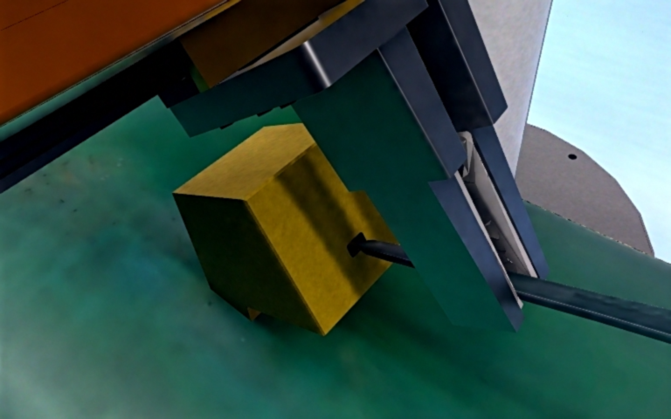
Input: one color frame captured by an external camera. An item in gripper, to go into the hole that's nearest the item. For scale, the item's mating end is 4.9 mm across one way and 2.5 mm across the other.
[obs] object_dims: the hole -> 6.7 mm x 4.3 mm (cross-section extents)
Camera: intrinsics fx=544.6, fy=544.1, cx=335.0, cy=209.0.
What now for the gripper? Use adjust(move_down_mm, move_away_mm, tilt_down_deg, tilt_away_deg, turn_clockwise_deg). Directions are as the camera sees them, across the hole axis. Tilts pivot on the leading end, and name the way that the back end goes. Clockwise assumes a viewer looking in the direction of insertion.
adjust(0.1, 0.1, -4, -11, 0)
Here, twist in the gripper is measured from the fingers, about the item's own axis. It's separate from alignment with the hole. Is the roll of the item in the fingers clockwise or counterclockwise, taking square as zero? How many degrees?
0.1° clockwise
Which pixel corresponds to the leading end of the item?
(357, 244)
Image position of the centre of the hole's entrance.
(357, 244)
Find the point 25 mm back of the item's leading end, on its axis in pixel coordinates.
(440, 266)
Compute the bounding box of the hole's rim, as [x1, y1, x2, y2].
[345, 230, 367, 258]
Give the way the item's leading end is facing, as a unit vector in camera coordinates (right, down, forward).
[-0.76, -0.17, 0.63]
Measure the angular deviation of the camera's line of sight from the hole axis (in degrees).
43.0
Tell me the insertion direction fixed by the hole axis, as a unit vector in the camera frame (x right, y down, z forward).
[-0.64, -0.06, 0.76]
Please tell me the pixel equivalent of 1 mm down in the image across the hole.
3.8
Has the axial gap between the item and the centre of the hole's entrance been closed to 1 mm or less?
Yes
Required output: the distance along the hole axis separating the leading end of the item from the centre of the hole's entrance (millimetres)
0
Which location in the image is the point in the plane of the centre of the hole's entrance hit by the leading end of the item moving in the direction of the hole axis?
(356, 244)
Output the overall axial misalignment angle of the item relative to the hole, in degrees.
11.6
